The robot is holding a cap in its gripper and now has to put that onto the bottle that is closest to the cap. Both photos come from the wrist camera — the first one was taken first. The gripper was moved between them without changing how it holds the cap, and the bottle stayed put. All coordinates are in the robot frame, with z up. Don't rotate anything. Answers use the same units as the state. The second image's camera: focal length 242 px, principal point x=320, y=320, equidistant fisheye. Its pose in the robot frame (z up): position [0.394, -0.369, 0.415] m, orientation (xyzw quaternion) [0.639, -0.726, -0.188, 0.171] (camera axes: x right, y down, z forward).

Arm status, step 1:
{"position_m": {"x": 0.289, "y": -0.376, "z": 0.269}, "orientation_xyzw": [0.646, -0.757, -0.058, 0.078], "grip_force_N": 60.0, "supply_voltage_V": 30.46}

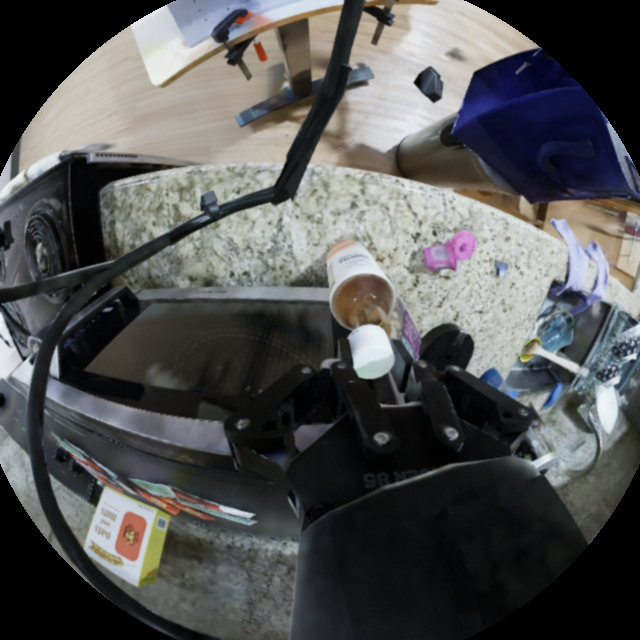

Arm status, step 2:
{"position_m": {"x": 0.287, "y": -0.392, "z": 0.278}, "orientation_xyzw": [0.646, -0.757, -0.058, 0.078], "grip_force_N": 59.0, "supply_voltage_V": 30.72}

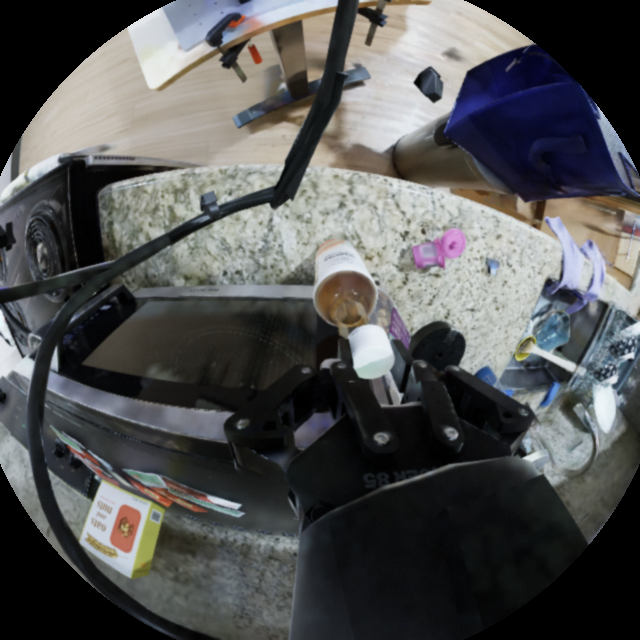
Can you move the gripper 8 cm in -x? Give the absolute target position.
{"x": 0.207, "y": -0.392, "z": 0.278}
